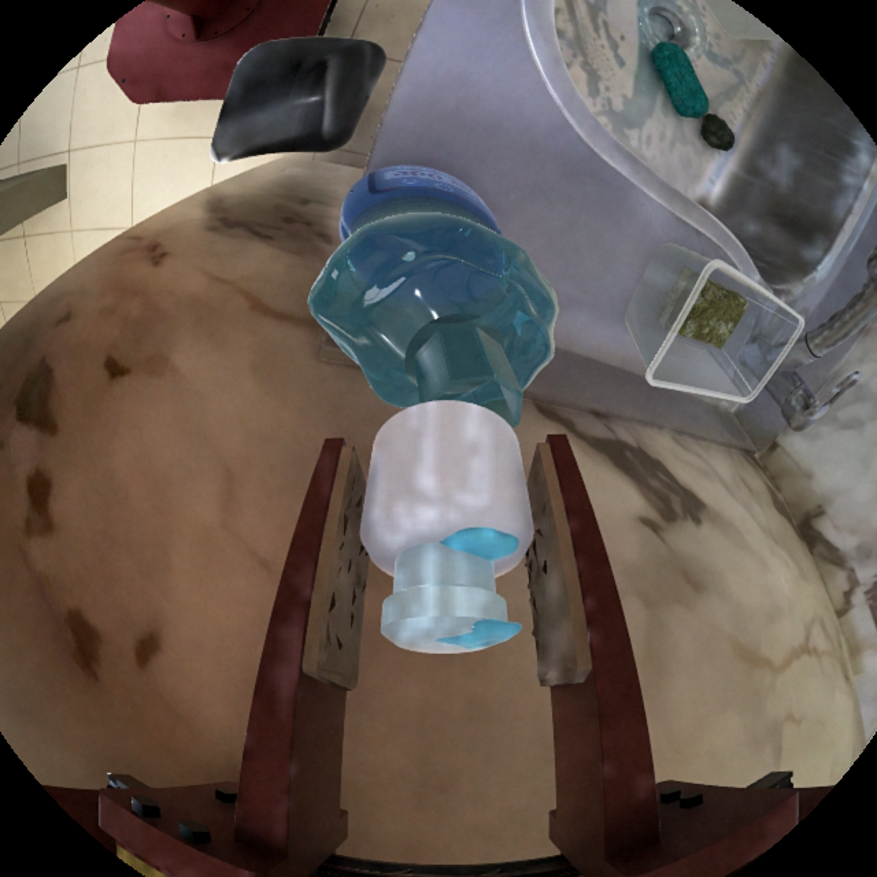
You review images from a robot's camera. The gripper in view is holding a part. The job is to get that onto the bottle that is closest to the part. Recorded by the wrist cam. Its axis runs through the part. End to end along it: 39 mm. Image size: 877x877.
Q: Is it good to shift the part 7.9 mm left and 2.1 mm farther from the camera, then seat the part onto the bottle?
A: Not yet. That move goes the wrong way. Swing the part's back end 7 degrees right and 6 degrees farther from the camera, pivoting on its leading end. Shift the part 7.9 mm right and 2.1 mm farther from the camera. Then slide it straight on.
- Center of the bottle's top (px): [473, 416]
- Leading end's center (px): [446, 458]
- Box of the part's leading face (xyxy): [372, 400, 518, 501]
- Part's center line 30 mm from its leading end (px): [447, 594]
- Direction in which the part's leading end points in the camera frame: [0.00, -0.70, 0.72]

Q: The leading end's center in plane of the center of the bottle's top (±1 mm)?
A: No
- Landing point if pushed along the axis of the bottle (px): [438, 417]
